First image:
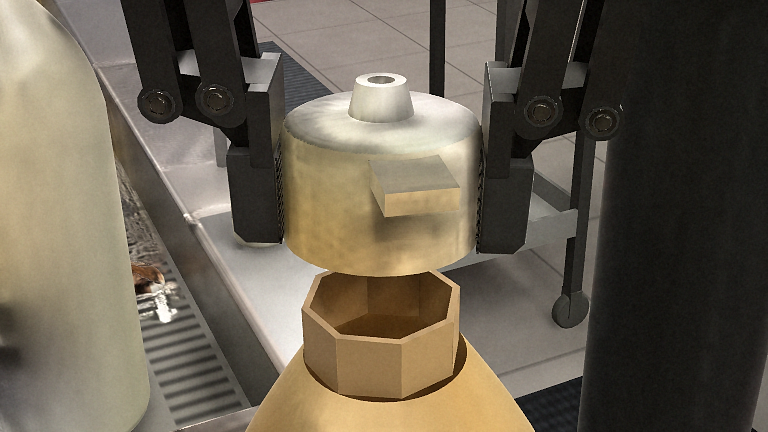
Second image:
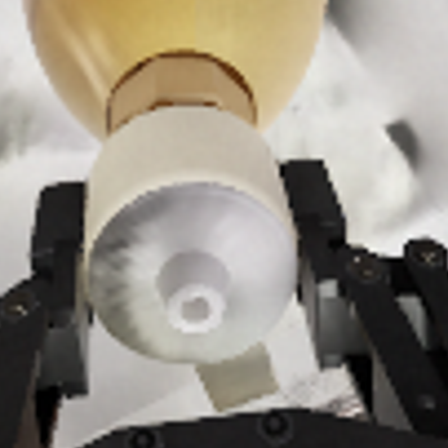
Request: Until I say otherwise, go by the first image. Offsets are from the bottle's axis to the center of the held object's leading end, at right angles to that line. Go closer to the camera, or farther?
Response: Closer.
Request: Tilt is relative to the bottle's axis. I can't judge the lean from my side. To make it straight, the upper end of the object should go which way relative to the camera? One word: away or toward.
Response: toward
